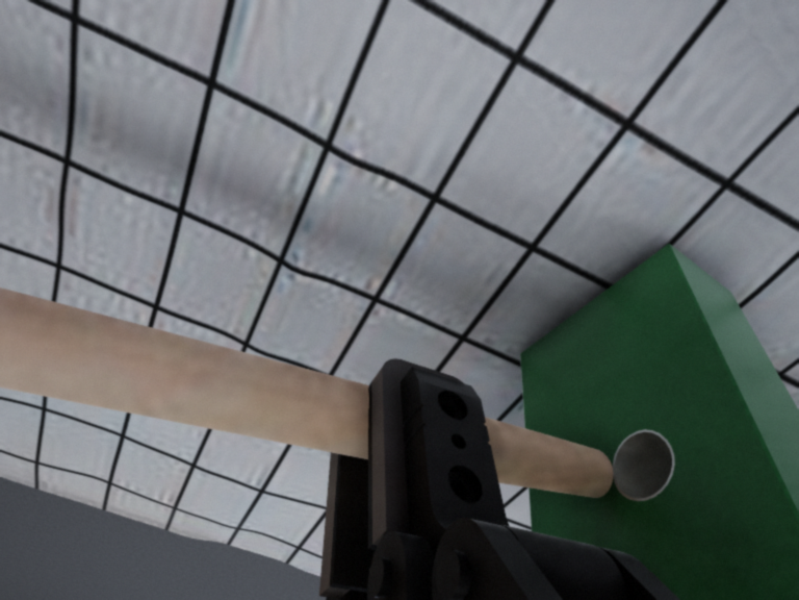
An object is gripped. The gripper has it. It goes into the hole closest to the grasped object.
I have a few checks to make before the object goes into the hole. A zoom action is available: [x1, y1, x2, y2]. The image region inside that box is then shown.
[500, 310, 740, 550]
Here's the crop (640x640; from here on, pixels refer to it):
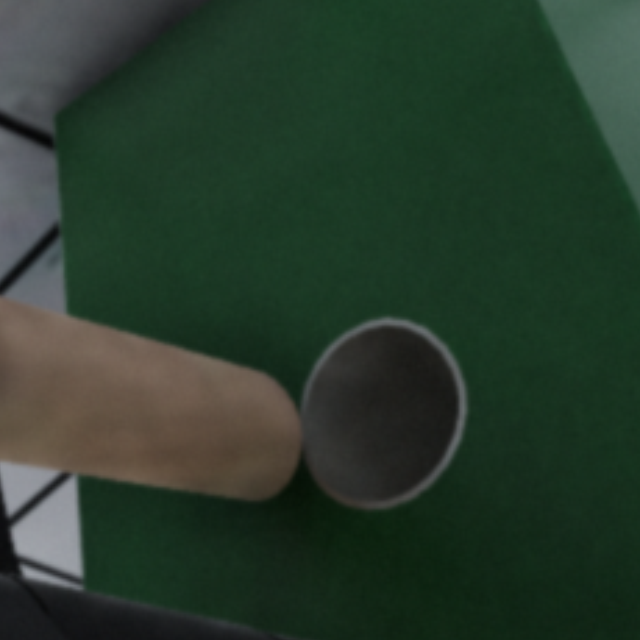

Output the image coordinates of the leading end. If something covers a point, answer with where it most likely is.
(259, 435)

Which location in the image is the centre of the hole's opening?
(377, 410)

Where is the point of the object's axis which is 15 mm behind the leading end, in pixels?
(143, 409)

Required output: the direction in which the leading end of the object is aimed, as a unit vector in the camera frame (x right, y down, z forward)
[0.88, 0.30, 0.37]

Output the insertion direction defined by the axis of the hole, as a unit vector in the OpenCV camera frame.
[0.82, 0.50, 0.28]

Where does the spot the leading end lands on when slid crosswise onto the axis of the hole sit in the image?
(356, 398)

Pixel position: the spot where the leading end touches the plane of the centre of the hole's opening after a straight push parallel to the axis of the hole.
(279, 447)

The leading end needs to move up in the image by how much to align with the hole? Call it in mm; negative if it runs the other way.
+7.8

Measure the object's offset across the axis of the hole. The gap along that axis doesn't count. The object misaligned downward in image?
Yes

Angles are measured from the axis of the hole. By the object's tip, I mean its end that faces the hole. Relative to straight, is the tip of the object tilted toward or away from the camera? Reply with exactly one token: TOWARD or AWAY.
AWAY

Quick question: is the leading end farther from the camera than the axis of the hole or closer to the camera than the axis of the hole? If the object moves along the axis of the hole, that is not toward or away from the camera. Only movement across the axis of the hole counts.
farther

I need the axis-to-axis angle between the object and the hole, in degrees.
13

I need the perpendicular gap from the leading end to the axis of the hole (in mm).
11.4
